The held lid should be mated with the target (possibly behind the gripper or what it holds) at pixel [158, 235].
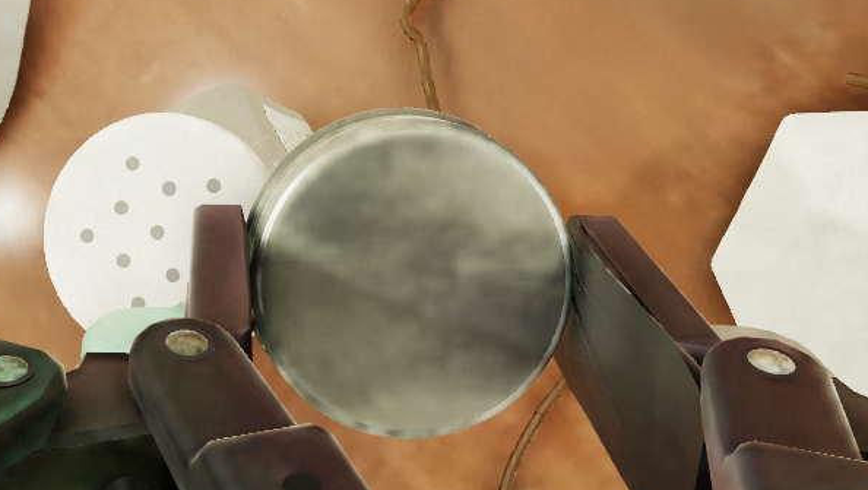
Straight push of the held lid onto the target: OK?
No. Tilt the held lid's tail end 12 degrees to the left and 8 degrees toward the top of the picture, pivoting on its leading end. Shift the held lid 37 mm to the left and 4 mm toward the top of the picture. Then guide it straight on.
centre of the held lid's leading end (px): [397, 265]

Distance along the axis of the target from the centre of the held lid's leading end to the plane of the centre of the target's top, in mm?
Hard to tell from nearly end-on: probably 0 to 17 mm. A look from the side would help.
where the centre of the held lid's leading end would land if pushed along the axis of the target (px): [400, 262]
